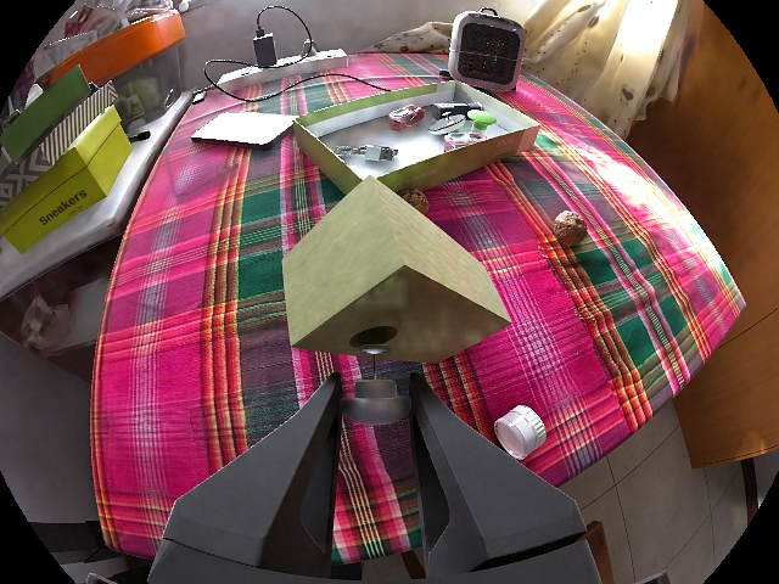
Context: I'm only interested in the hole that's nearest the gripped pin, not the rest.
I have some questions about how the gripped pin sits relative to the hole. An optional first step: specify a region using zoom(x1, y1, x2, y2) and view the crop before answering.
zoom(280, 300, 460, 480)
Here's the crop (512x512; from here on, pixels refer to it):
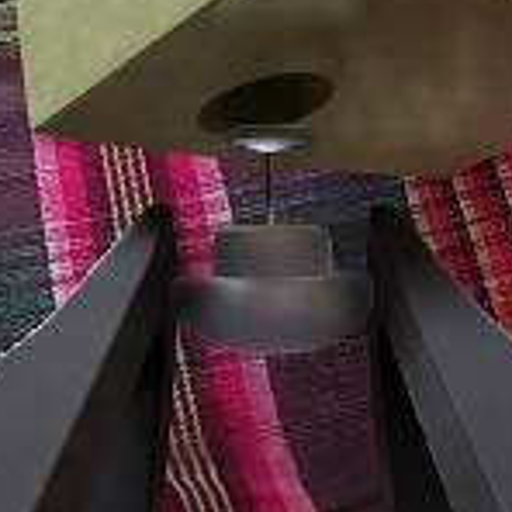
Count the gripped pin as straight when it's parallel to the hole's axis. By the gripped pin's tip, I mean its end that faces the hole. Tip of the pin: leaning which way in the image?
Right
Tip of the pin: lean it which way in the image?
Left
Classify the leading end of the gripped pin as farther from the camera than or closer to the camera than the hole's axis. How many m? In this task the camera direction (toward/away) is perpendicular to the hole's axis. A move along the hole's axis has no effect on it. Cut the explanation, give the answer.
0.0006 m closer
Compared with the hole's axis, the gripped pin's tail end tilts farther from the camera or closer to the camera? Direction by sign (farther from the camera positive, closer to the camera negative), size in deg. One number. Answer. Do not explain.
12
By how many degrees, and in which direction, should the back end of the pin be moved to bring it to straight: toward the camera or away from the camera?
12°, toward the camera
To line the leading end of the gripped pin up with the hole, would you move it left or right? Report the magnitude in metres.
0.0005 m right
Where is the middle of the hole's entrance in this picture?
(266, 105)
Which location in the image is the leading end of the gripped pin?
(268, 127)
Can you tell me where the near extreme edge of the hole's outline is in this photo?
(258, 78)
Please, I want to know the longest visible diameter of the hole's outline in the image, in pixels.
142
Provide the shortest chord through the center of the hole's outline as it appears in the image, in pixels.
52
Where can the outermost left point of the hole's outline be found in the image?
(197, 124)
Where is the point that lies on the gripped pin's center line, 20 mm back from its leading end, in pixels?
(272, 276)
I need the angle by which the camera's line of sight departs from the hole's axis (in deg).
69
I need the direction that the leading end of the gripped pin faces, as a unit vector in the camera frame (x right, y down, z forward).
[-0.03, -0.95, 0.31]
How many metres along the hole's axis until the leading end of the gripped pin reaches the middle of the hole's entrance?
0.0033 m
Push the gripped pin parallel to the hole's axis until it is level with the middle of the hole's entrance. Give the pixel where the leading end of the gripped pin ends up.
(262, 105)
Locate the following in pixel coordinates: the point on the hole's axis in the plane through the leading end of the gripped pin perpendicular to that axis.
(272, 127)
